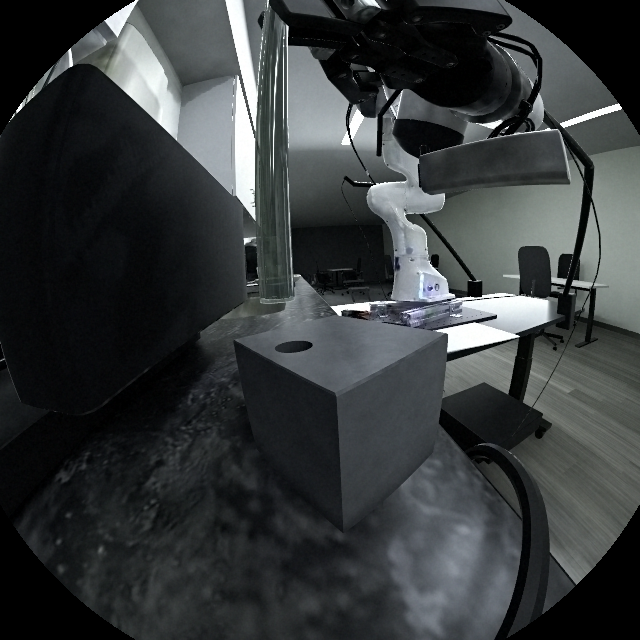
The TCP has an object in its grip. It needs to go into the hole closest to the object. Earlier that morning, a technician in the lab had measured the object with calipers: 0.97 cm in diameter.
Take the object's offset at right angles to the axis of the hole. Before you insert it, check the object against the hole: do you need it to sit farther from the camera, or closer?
Farther
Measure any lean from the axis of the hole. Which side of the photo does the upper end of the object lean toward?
The right.
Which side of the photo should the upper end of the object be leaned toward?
The left.
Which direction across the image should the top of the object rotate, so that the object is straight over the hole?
Left
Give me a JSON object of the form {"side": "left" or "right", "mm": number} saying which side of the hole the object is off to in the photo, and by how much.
{"side": "left", "mm": 3.3}
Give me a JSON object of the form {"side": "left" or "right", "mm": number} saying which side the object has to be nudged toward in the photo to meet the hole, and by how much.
{"side": "right", "mm": 3.3}
